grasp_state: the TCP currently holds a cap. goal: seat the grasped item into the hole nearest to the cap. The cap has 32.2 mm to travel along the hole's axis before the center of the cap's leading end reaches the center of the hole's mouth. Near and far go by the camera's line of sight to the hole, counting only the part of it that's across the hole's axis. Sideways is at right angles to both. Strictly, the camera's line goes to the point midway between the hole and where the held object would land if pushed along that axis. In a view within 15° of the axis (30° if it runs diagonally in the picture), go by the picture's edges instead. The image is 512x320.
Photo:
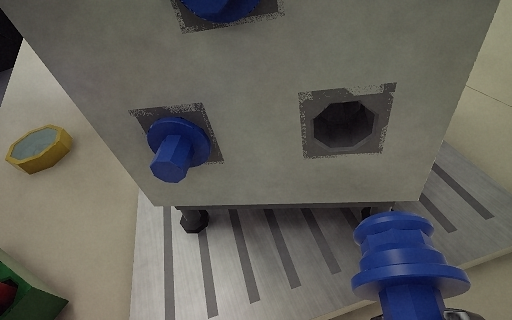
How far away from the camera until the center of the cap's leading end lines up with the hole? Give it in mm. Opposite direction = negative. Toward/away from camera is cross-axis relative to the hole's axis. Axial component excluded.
-7.4

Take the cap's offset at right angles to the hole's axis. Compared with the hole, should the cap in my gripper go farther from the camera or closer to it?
It should go closer to the camera.
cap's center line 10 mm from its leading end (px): (400, 265)
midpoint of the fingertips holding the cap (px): (414, 312)
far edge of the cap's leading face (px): (391, 237)

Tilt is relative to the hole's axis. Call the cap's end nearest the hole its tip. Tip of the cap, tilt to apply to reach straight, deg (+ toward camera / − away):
-6°

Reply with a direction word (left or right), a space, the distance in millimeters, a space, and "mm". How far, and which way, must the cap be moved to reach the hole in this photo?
left 6.0 mm
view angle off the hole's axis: 40°
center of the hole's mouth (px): (343, 128)
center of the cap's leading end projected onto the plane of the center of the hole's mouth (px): (365, 139)
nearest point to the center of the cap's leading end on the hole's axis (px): (359, 212)
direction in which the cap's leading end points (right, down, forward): [0.05, -0.78, 0.63]
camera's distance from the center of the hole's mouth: 9.2 cm
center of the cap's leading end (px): (389, 224)
